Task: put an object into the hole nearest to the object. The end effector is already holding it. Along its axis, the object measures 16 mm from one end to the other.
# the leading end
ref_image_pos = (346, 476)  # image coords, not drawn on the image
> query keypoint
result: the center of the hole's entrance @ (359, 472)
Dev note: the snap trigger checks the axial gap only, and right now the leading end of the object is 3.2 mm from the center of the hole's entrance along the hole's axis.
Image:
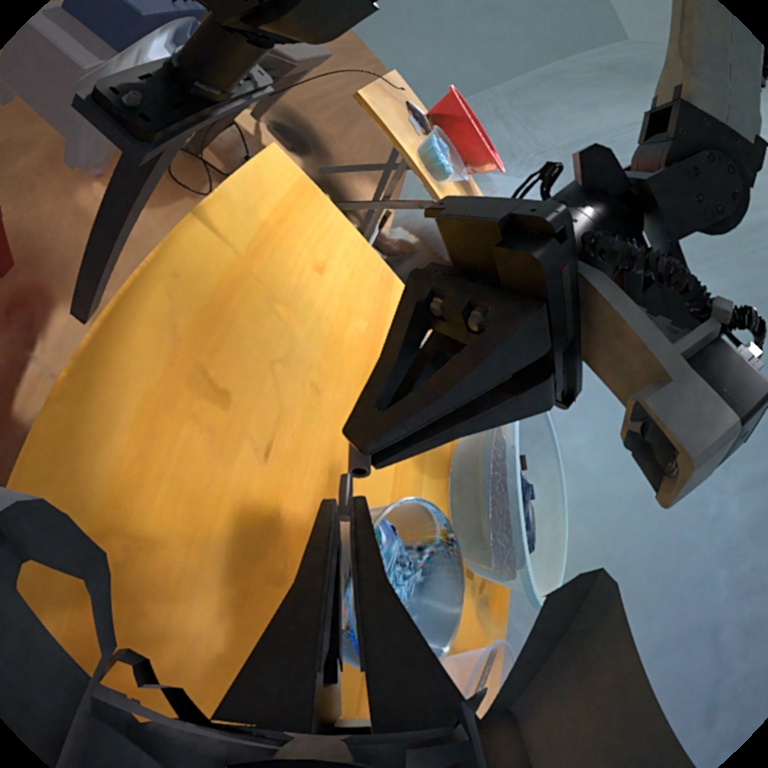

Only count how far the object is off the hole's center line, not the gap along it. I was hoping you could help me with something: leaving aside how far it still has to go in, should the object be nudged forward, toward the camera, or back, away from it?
back
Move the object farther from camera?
Yes
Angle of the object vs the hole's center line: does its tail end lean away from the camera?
Yes
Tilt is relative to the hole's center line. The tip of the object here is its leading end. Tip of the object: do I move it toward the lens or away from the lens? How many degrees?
Away from the lens, 4°
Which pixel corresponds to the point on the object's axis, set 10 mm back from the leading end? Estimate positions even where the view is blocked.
(345, 502)
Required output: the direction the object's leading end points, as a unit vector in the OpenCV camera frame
[-0.01, -0.74, 0.67]
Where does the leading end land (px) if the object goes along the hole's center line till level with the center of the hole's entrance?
(347, 468)
